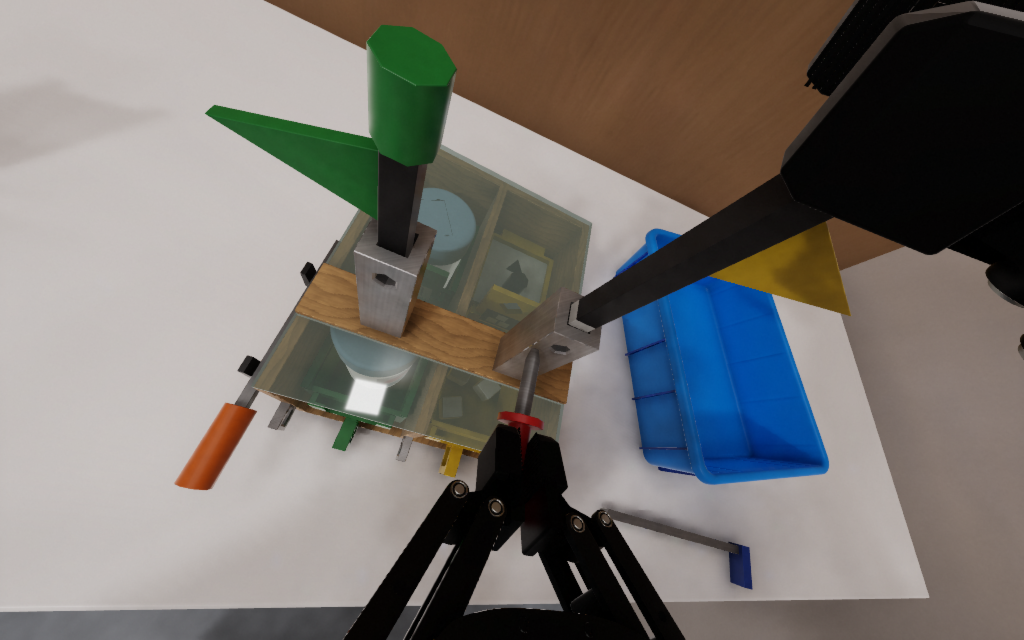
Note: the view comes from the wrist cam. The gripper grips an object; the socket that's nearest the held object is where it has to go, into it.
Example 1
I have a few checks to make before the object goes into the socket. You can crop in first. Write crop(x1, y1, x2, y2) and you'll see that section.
crop(480, 300, 610, 430)
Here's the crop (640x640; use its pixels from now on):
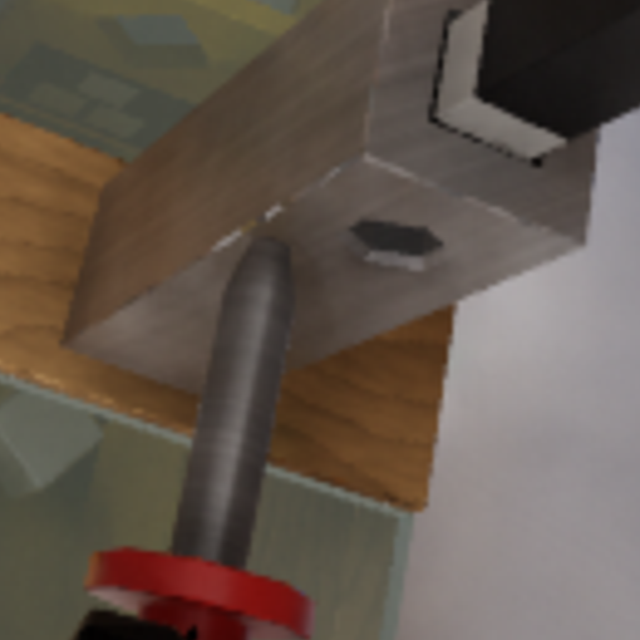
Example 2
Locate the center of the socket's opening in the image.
(395, 244)
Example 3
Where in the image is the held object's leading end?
(270, 242)
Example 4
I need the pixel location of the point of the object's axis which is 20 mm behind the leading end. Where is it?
(222, 483)
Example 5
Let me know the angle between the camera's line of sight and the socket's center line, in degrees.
67 degrees
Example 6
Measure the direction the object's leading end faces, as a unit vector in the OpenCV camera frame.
[0.21, -0.89, 0.40]
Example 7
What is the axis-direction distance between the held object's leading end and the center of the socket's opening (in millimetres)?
1.4 mm
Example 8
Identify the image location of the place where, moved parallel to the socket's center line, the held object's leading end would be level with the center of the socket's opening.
(273, 226)
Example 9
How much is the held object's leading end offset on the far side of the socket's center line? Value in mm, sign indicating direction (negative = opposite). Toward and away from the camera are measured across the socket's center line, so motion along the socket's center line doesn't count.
1.4
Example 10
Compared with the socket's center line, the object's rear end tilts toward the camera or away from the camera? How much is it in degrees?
away, 3 degrees
